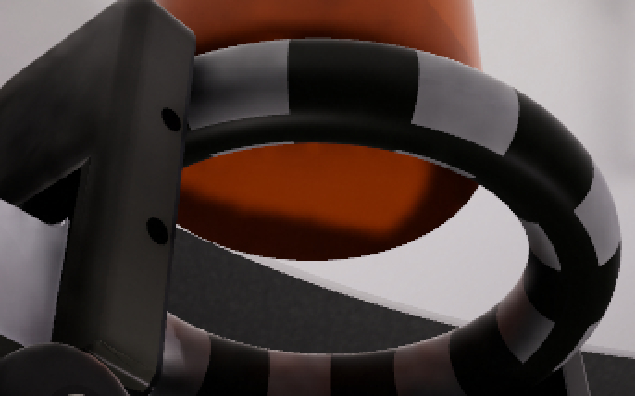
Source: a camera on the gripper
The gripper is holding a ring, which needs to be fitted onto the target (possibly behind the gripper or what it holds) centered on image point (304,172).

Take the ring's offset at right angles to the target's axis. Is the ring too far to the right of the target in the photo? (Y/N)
Y
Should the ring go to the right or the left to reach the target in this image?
The left
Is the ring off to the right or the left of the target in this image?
The right
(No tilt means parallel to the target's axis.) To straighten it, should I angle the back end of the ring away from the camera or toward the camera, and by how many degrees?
Away from the camera, 3.9 degrees
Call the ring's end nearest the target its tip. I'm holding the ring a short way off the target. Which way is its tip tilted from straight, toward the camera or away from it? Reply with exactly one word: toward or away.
away
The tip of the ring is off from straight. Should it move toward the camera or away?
toward
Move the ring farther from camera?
No
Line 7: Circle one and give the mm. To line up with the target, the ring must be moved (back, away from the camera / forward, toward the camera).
Forward, toward the camera, 3.0 mm
